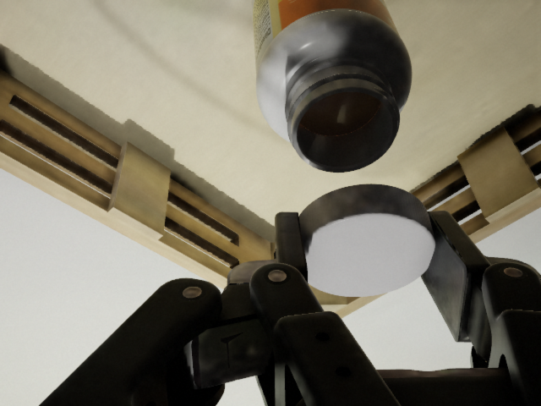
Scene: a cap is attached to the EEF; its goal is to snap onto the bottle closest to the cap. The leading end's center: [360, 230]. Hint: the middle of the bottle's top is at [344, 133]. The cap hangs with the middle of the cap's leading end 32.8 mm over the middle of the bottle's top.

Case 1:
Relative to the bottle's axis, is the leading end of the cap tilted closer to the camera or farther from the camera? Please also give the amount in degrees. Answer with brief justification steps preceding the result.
If it were straight, the cap would be seen about 48° from end-on
It's seen about 51° from end-on
Its tail end leans 51 - 48 = 3° farther from the camera, so its leading end points closer to the camera
=> closer, 3 degrees
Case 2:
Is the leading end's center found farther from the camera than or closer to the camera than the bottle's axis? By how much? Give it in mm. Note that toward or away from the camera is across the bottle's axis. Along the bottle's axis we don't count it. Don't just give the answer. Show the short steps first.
Leading end at [360, 230], bottle at [344, 133]
Gap along the axis ≈ 32.8 mm
Pushed straight on, it lands at [344, 160]
Its miss has a component of 26.5 px farther from the camera
Scale that way ≈ 2.29 px/mm
Offset = 26.5 / 2.29 = 11.6 mm
=> farther, 11.6 mm
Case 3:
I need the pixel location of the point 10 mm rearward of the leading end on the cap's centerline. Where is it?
[365, 257]
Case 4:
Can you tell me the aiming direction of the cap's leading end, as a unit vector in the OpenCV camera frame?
[-0.02, -0.74, 0.67]
